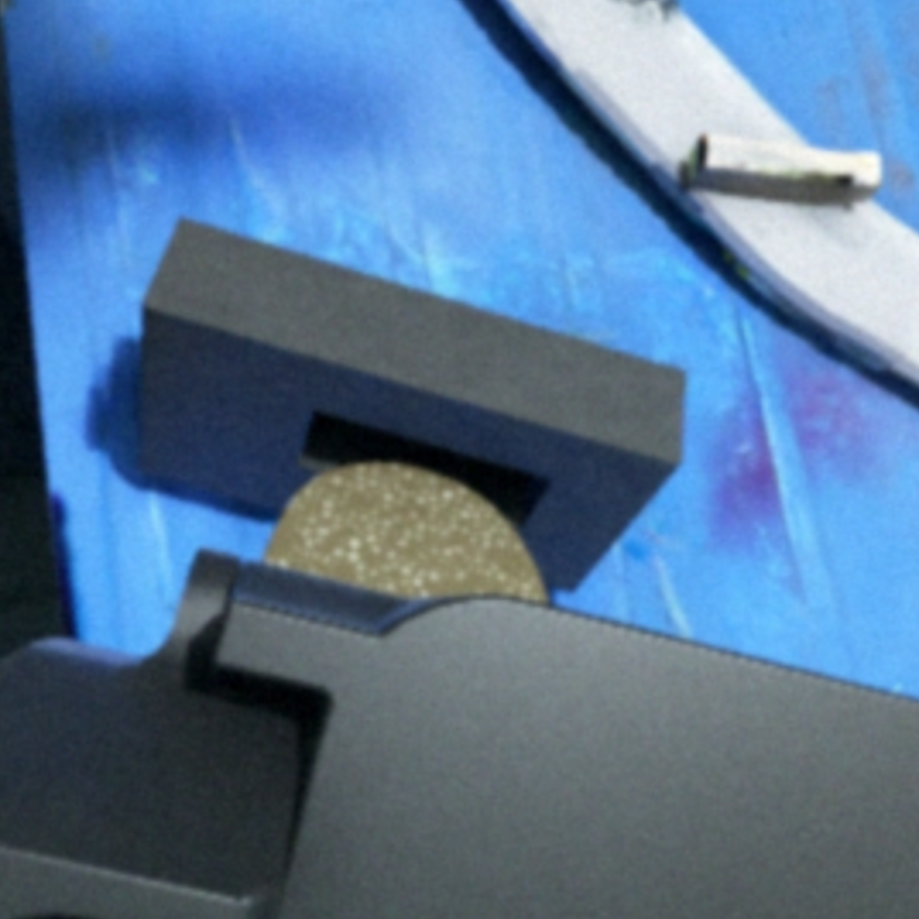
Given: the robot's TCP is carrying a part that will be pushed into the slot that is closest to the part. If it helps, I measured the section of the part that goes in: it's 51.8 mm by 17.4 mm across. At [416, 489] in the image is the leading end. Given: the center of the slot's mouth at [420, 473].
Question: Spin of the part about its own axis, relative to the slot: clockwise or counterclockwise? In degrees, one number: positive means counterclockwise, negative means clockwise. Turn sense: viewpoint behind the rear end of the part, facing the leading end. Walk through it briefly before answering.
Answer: Across its leading end, its midline runs from [376, 477] to [457, 501]
Matched to the slot, that would run from [376, 477] to [457, 501]
So it's rolled about 0°
Answer: 0
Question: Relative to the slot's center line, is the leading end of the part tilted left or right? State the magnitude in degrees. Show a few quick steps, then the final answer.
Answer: Leading end at [416, 489]
20 mm back along its center line: [402, 558]
If it were straight, that would be at [401, 561]
The difference has a component of 0.3 px right
At about 4.48 px/mm, that's 0.3 / 4.48 = 0.1 mm
Its rear end leans asin(0.1 / 20) = 0° that way
Answer: 0°
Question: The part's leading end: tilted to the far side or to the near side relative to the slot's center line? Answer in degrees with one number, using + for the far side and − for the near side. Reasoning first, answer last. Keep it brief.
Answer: If it were straight, the part would be seen about 55° from end-on
It's seen about 51° from end-on
Its rear end leans 55 - 51 = 4° to the near side, so its leading end points to the far side
Answer: 4
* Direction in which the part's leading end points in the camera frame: [0.17, -0.78, 0.60]
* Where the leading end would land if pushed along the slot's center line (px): [419, 476]
